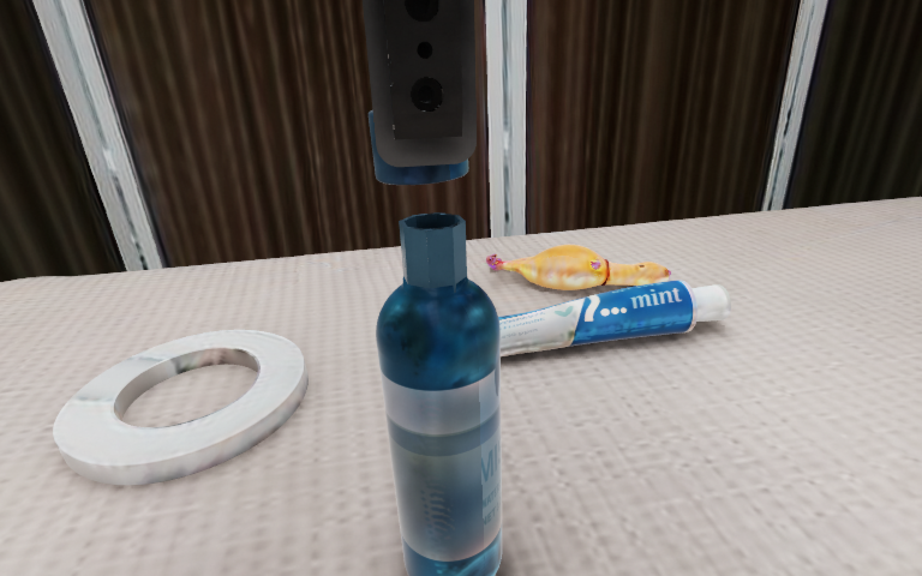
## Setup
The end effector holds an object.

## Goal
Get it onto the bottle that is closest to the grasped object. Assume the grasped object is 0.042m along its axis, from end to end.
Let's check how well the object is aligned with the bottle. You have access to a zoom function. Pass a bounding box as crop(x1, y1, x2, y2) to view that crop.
crop(320, 150, 460, 290)
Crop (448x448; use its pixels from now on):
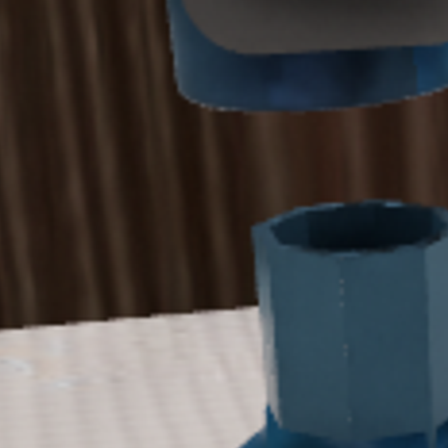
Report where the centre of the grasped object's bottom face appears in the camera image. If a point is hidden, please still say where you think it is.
(328, 82)
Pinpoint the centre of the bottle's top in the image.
(357, 225)
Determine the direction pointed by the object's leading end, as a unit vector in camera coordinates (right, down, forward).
[0.05, 0.92, 0.39]
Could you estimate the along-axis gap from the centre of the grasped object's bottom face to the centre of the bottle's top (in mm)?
14.1
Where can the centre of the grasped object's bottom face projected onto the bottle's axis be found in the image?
(346, 66)
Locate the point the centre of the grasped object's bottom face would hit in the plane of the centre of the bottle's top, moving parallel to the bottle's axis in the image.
(340, 249)
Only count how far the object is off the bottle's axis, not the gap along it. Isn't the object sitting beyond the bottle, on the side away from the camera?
No
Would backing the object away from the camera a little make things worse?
No
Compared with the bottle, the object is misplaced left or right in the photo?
Left
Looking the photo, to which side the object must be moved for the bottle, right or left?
Right
